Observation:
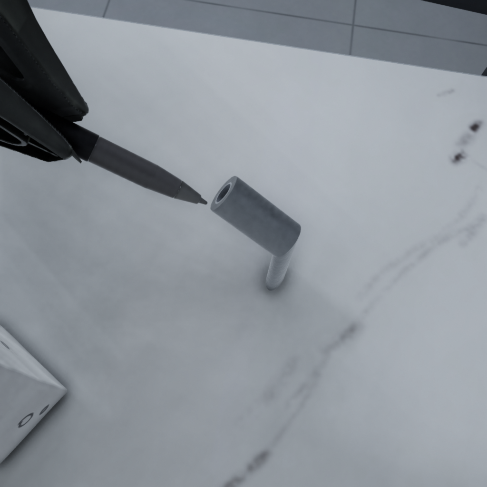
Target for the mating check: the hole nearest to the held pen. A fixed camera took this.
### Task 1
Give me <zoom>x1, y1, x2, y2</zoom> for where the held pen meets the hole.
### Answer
<zoom>140, 130, 270, 260</zoom>
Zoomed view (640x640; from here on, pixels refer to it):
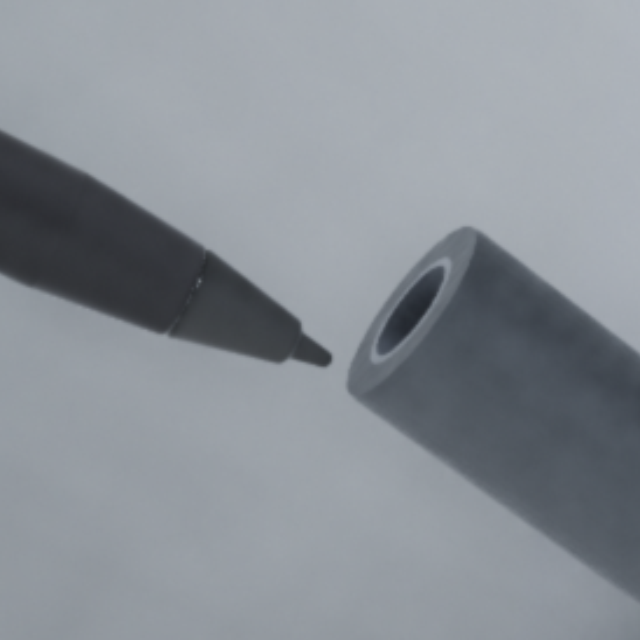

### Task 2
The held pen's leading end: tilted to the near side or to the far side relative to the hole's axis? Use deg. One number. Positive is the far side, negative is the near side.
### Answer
-1

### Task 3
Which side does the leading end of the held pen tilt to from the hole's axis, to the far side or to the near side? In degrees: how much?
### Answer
1° to the near side

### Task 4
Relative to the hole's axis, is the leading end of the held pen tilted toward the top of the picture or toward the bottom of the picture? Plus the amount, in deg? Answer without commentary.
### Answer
10° up

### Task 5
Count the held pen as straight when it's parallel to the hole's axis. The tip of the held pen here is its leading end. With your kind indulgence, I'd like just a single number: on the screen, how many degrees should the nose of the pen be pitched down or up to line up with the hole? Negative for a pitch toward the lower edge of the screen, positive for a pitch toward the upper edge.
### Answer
-10°
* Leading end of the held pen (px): [332, 362]
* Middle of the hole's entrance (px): [410, 310]
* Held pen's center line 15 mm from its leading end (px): [146, 273]
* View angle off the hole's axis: 75°
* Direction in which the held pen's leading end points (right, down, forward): [0.86, 0.40, 0.31]
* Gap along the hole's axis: 3 mm
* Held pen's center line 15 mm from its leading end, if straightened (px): [166, 242]
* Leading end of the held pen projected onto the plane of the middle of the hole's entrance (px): [361, 384]
